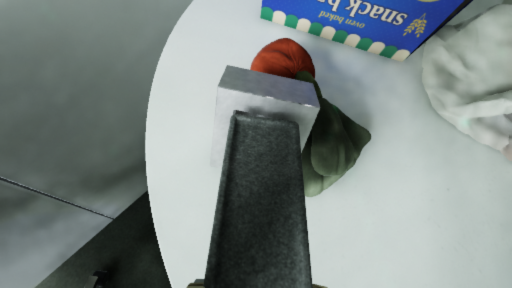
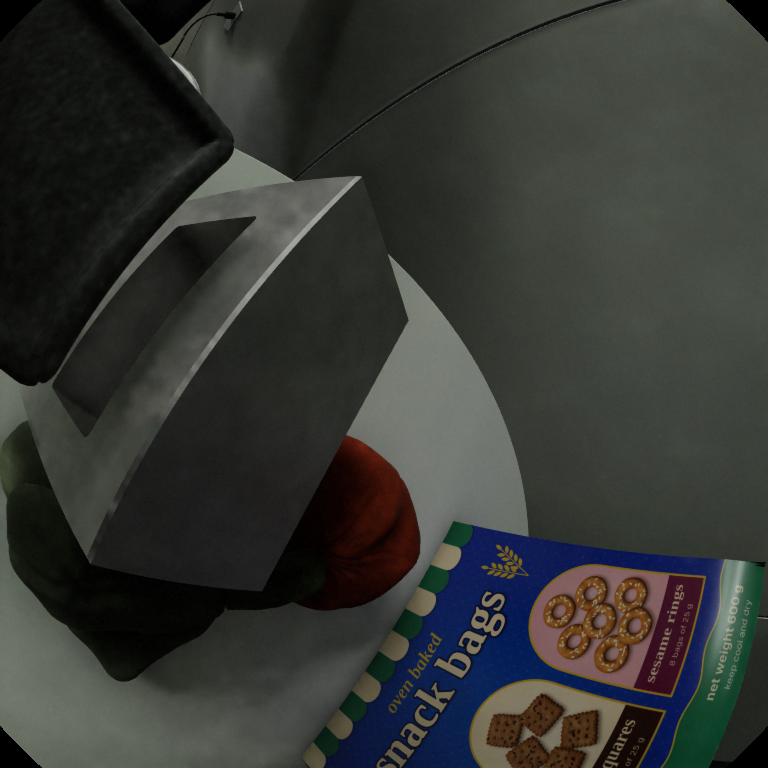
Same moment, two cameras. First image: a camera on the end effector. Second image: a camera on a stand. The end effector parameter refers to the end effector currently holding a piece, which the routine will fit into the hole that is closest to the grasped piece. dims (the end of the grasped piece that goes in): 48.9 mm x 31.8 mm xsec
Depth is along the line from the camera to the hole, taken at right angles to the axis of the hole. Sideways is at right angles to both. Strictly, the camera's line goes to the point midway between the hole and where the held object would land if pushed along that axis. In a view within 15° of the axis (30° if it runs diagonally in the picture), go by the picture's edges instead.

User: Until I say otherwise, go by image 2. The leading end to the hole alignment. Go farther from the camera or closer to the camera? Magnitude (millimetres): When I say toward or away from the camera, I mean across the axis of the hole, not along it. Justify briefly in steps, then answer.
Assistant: Image 2: leading end at [123, 267], hole at [135, 304]
Image 1: leading end at [262, 131], hole at [261, 133]
Let g be the gap along the axis, d the offset away from image 2's camera, and s the offset downward in image 2
s ≈ -3.0 mm
In image 2 it looks 6.3 mm out along the axis: 0.94 g + 0.34 d + 0.01 s = 6.3
In image 1 it looks -2.0 mm out along the axis: 0.58 g + 0.76 d + 0.28 s = -2.0
Solving: g = 10.1 mm, d = -9.2 mm
=> 9.2 mm farther

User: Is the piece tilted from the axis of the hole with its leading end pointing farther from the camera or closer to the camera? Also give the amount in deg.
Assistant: 12 degrees closer

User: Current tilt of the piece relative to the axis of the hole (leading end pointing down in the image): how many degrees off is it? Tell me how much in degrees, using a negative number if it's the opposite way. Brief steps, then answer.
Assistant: Leading end at [123, 267]
20 mm back along its center line: [47, 194]
If it were straight, that would be at [54, 181]
The difference has a component of 13.3 px down in the image
At about 6.4 px/mm, that's 13.3 / 6.4 = 2.1 mm
Its tail end leans asin(2.1 / 20) = 6° that way, so its leading end points up in the image
=> -6

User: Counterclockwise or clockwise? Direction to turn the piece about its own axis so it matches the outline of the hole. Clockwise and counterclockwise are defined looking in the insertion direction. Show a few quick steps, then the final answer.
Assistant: Across its leading end, its midline runs from [49, 381] to [200, 182]
Matched to the hole, that would run from [49, 380] to [203, 180]
So it's rolled about 3° counterclockwise
=> clockwise
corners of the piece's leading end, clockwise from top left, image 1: [233, 112], [297, 120], [287, 147], [231, 140]
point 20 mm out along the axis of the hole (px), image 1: [260, 149]
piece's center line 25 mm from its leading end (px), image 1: [261, 158]
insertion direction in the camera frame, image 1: [0.06, -0.62, 0.79]
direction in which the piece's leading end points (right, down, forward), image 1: [0.05, -0.79, 0.62]
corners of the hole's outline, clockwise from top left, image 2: [177, 225], [259, 216], [85, 442], [51, 385]
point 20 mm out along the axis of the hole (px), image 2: [73, 234]
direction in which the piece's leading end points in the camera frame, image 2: [0.47, 0.52, 0.72]
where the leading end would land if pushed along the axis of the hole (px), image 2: [157, 304]
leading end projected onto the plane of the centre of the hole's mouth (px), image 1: [263, 123]

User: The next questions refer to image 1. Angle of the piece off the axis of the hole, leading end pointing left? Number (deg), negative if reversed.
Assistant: 1

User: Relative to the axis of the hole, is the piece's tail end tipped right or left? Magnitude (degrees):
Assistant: 1 degree right

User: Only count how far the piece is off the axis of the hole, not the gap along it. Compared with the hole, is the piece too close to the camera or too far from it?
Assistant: Too close
